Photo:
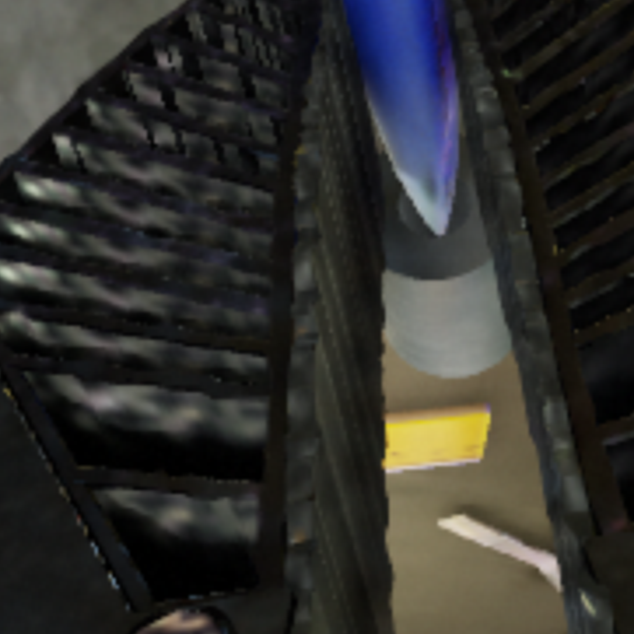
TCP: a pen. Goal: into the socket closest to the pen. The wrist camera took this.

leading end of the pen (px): [439, 230]
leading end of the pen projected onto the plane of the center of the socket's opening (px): [442, 246]

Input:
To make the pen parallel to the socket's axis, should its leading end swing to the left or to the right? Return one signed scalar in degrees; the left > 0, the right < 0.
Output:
0.3

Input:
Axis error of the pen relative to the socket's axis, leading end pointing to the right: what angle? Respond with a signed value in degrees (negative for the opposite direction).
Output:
0.3
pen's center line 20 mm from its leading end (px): [423, 144]

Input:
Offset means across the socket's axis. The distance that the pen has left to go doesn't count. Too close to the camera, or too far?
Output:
Too close.

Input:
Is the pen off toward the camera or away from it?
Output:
toward

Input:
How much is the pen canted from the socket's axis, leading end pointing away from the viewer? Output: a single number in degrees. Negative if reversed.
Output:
1.0
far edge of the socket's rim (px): [429, 171]
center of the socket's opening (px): [435, 203]
